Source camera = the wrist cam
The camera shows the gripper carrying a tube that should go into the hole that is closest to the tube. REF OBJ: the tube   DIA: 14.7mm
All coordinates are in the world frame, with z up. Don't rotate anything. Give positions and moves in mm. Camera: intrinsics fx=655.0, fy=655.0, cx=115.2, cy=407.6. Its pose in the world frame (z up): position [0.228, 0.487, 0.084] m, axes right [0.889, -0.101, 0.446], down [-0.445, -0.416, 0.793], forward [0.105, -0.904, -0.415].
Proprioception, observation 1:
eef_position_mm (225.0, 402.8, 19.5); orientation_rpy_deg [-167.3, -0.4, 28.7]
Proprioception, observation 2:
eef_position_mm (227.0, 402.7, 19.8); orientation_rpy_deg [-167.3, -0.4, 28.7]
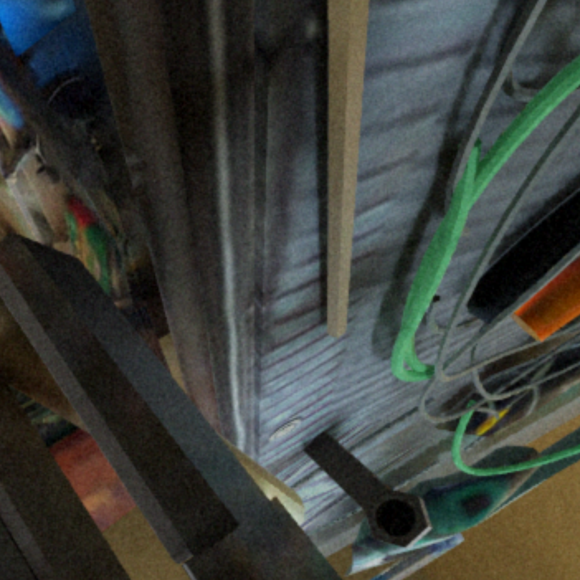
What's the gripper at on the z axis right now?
19.8
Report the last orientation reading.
[-167.3, -0.4, 28.7]
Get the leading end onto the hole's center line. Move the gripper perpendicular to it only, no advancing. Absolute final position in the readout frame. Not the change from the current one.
(239.4, 408.8, 23.6)
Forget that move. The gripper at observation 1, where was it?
(225.0, 402.8, 19.5)
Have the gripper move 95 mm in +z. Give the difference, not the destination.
(0.0, 0.0, 95.0)
